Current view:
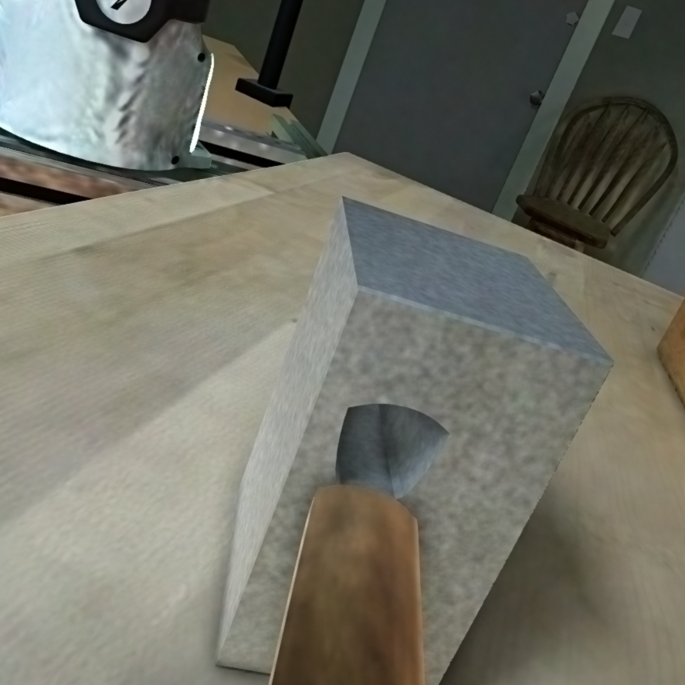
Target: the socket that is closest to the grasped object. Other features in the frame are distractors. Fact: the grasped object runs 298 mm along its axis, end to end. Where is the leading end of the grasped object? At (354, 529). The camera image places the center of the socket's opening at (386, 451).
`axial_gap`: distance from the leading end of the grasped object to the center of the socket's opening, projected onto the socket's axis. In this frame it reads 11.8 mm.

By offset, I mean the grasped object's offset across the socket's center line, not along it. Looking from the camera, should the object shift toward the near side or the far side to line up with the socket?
Near side
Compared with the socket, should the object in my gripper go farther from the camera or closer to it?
It should go closer to the camera.
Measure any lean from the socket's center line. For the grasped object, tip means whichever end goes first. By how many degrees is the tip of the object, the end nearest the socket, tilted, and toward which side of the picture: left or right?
8° to the right
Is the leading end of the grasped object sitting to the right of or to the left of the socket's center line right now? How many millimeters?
left, 5 mm
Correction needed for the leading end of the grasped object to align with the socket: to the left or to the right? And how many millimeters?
right, 5 mm
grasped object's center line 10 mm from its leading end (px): (347, 594)
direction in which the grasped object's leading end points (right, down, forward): [0.05, -0.37, 0.93]
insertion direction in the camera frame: [-0.09, -0.39, 0.91]
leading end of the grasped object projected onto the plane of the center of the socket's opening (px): (348, 468)
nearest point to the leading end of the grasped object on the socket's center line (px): (396, 511)
